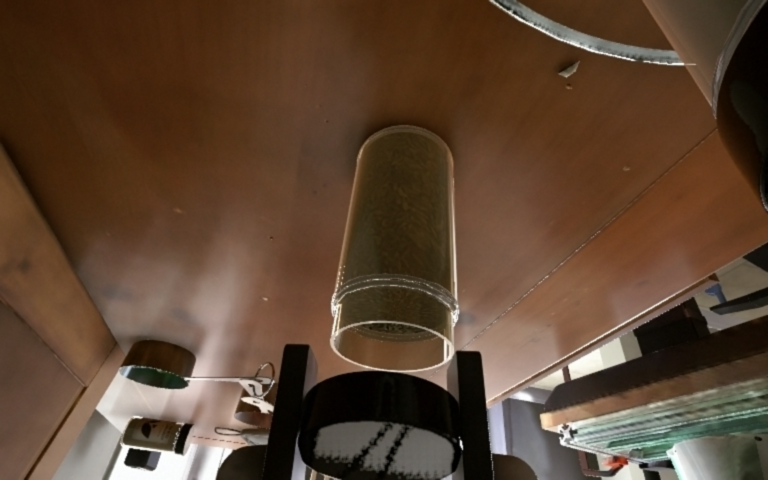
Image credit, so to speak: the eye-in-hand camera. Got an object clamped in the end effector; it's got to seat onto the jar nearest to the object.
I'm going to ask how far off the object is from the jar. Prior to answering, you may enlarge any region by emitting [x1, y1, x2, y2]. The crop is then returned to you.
[240, 240, 480, 480]
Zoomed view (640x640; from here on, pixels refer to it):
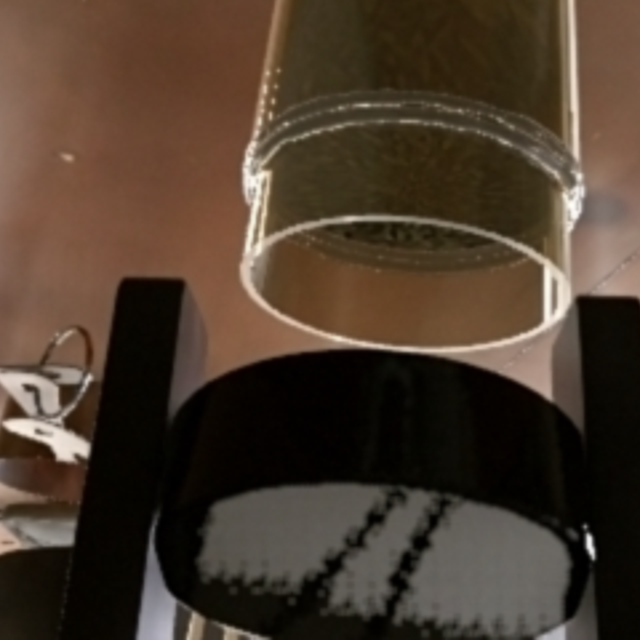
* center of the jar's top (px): (404, 291)
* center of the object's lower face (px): (377, 459)
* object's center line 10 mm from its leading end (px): (371, 556)
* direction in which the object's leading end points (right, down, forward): [0.05, -0.66, 0.75]
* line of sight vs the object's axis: 64°
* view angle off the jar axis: 67°
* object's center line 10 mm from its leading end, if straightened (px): (369, 561)
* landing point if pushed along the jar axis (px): (391, 284)
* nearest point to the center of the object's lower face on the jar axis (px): (391, 465)
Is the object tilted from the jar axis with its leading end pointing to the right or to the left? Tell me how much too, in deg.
1° left
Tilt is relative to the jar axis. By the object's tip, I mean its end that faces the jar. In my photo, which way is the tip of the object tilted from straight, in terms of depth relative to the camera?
Away from the camera
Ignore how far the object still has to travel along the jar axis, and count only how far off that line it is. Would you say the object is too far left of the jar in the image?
Yes
